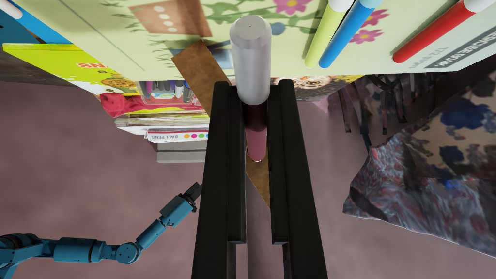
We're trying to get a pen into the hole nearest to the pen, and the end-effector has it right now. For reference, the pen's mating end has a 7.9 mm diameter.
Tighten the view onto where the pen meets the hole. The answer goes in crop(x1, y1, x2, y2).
crop(190, 110, 290, 210)
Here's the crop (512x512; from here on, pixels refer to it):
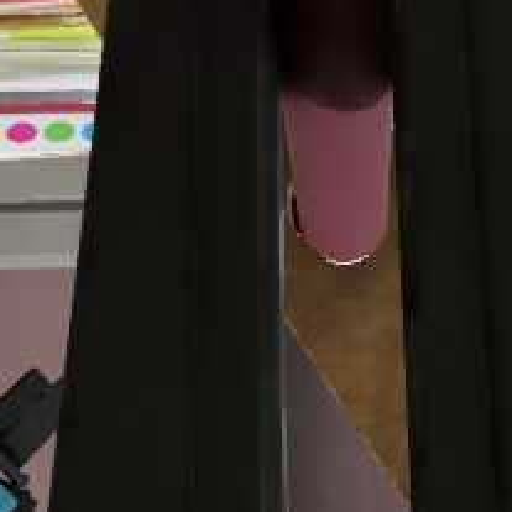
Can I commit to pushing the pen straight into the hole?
Not yet. Swing the pen's rear end 15° down in the image, pivoting on its leading end. Move the pen 1 mm left and 3 mm up in the image. Then push it straight in.
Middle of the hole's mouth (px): (333, 202)
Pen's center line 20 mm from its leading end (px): (340, 165)
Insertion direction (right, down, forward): [0.03, 0.09, 1.00]
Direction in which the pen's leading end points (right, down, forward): [0.05, 0.35, 0.94]
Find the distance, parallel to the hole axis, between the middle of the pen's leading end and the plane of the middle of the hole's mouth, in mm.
Can't tell exactly when looking along the axis: roughly 0 to 14 mm. A side view would help.
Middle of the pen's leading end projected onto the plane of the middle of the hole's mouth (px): (344, 236)
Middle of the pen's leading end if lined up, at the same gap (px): (333, 200)
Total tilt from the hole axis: 15°
